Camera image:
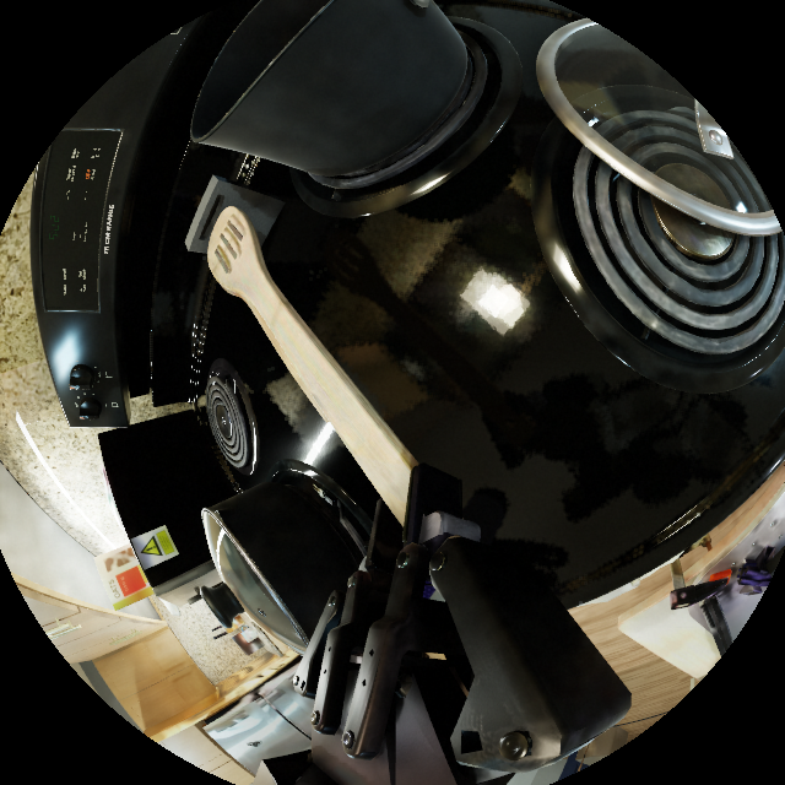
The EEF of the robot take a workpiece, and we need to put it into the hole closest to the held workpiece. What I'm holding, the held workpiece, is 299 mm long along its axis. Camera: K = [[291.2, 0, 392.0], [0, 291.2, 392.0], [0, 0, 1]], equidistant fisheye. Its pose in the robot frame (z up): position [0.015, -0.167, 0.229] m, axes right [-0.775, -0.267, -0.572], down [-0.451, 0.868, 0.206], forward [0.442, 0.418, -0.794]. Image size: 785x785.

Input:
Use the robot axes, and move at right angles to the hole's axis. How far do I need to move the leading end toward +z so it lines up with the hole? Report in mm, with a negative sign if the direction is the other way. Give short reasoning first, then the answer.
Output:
Move to the right ≈ -0.1 mm, along [-0.24, -0.63, -0.74]
Move toward the bottom of the picture ≈ -3.5 mm, along [0.26, 0.69, -0.68]
z: -0.1 × -0.74 + -3.5 × -0.68 = 2.5 mm
=> 2.5
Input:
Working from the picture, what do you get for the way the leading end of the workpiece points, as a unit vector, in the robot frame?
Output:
[0.93, -0.36, -0.02]
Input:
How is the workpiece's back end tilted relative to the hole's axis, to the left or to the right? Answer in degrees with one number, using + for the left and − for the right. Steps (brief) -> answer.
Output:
Leading end at (217,225)
50 mm back along its center line: (231,248)
If it were straight, that would be at (232,248)
The difference has a component of 0.8 px to the left
At about 1.29 px/mm, that's 0.8 / 1.29 = 0.6 mm
Its back end leans asin(0.6 / 50) = 1° that way, so its leading end points to the right
=> 1
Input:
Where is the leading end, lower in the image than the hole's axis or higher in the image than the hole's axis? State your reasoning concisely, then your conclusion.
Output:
Leading end at (217,225), hole at (212,218)
Gap along the axis ≈ 13.2 mm
Pushed straight in, it lands at (213,220)
Its miss has a component of 3.1 px toward the bottom of the picture
Scale that way ≈ 0.88 px/mm
Offset = 3.1 / 0.88 = 3.5 mm
=> Lower
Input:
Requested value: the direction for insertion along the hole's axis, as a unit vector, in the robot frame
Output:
[0.94, -0.35, 0.00]
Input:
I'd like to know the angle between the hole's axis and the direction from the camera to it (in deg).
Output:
26°
